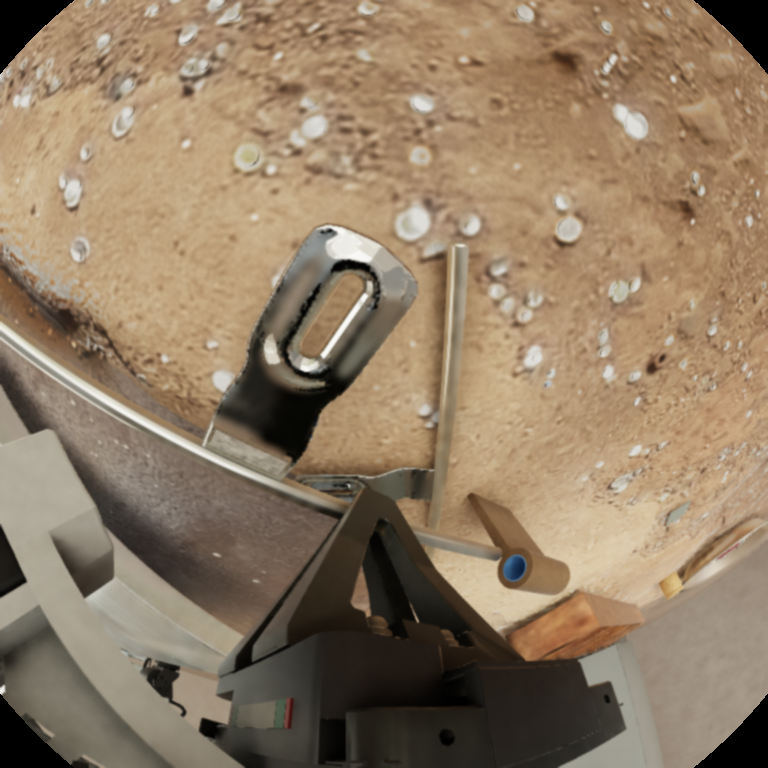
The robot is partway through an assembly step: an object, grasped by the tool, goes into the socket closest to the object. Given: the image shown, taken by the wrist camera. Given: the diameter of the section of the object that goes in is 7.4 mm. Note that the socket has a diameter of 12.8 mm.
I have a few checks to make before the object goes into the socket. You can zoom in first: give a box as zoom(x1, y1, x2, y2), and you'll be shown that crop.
zoom(430, 500, 530, 600)
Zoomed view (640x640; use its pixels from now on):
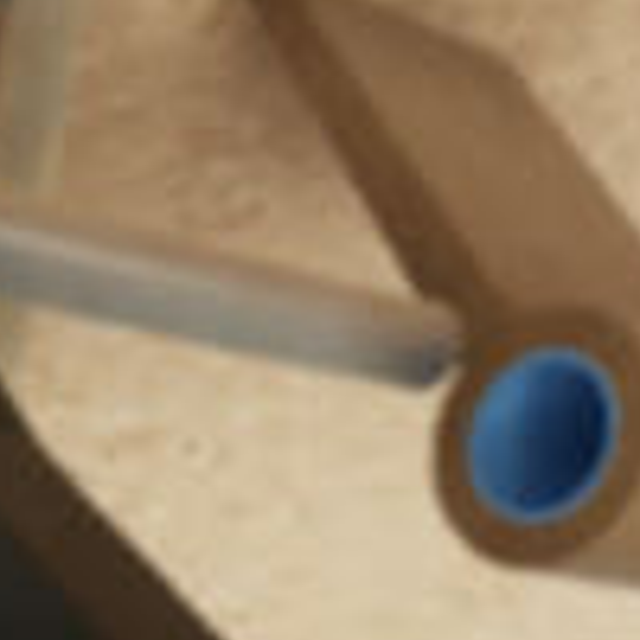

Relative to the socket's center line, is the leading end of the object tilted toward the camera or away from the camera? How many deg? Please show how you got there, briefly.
If it were straight, the object would be seen about 38° from end-on
It's seen about 39° from end-on
Its back end leans 39 - 38 = 1° away from the camera, so its leading end points toward the camera
So: Toward, 1°

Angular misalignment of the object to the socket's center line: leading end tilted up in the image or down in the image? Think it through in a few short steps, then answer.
Leading end at (433, 347)
30 mm back along its center line: (176, 287)
If it were straight, that would be at (187, 266)
The difference has a component of 23.2 px down in the image
At about 13.84 px/mm, that's 23.2 / 13.84 = 1.7 mm
Its back end leans asin(1.7 / 30) = 3° that way, so its leading end points up in the image
So: Up

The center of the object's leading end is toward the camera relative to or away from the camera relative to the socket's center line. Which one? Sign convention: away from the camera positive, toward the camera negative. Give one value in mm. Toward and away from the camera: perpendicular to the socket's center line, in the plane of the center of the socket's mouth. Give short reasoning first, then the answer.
Leading end at (433, 347), socket at (541, 435)
Gap along the axis ≈ 6.3 mm
Pushed straight in, it lands at (477, 361)
Its miss has a component of 85.6 px away from the camera
Scale that way ≈ 9.73 px/mm
Offset = 85.6 / 9.73 = 8.8 mm
So: 8.8
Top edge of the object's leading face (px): (447, 304)
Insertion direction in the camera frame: [0.78, 0.50, 0.37]
